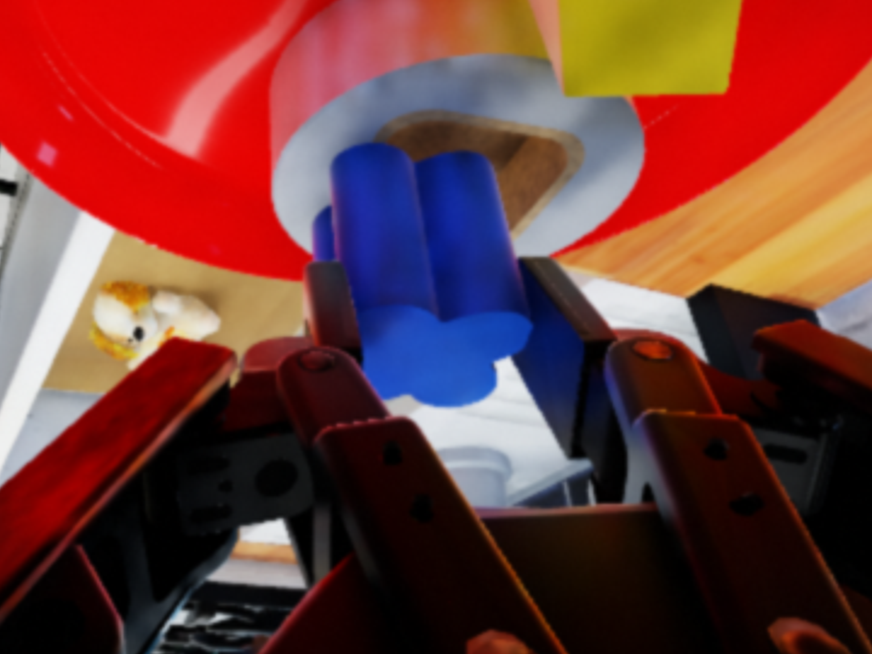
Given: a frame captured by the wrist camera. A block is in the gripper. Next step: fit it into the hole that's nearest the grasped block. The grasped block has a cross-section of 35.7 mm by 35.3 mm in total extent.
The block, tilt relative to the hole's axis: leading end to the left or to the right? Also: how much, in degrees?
1° left
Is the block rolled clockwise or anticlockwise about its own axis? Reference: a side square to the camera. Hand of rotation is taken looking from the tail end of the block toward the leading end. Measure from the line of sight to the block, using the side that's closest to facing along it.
clockwise
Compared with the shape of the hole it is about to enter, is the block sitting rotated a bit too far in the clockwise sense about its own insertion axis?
No
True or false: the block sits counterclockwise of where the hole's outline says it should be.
True.
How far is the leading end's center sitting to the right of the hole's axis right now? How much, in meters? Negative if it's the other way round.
-0.0119
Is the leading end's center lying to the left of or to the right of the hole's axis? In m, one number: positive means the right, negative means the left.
-0.0119
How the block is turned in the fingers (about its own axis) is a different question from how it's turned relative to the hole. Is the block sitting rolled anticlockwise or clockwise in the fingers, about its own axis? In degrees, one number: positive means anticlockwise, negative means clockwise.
-10
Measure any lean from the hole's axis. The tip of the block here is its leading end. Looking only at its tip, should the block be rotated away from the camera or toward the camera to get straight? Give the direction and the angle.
Toward the camera, 5°
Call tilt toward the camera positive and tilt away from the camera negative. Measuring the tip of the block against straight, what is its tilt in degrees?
-5°
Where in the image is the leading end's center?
(399, 203)
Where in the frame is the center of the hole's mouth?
(453, 189)
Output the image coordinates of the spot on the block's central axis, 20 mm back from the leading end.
(411, 278)
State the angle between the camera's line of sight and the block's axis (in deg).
50
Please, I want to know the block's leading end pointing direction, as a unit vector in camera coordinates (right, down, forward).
[-0.03, -0.78, 0.63]
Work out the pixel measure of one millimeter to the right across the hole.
4.7
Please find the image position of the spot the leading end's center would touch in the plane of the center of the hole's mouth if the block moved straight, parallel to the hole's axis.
(398, 197)
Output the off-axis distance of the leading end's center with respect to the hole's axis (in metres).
0.0119
